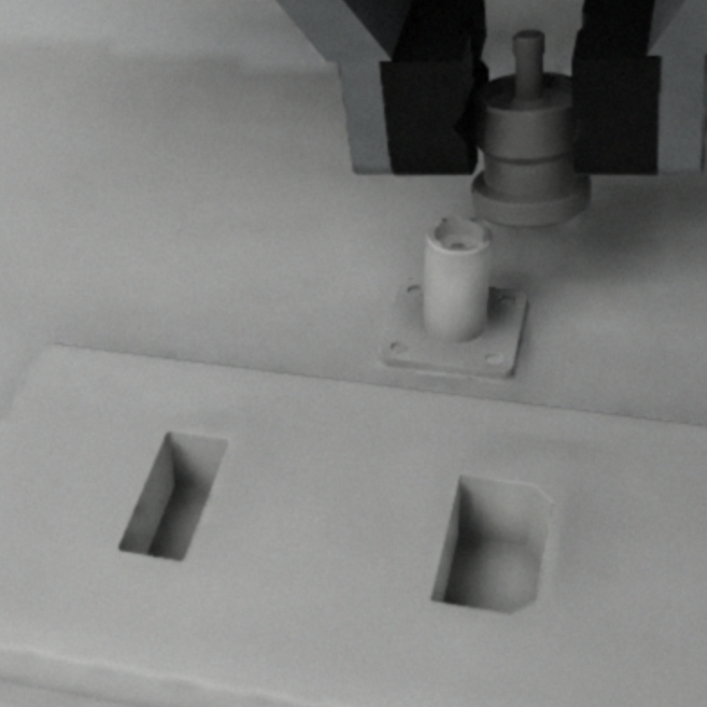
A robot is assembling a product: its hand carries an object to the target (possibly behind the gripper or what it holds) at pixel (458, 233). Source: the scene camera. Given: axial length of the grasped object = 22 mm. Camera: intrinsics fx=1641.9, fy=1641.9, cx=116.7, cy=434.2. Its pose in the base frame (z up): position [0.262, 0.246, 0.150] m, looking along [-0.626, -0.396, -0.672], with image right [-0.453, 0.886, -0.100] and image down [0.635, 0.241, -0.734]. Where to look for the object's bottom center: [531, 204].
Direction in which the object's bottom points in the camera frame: [0.14, 0.84, 0.52]
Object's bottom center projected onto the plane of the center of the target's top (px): [529, 229]
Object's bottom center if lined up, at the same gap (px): [459, 208]
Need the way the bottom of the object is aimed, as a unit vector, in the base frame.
[0.14, 0.12, -0.98]
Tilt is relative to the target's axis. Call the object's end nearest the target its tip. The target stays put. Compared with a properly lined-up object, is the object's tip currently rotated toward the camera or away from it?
The tip is rotated 10° toward the camera.
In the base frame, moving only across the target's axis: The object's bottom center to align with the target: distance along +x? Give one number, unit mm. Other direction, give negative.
+4
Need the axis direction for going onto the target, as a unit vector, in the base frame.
[0.00, 0.00, -1.00]
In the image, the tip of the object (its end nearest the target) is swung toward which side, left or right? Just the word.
right
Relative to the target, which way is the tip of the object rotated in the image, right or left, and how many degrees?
Right, 5 degrees
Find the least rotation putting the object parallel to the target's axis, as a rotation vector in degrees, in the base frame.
[-7, 8, 0]
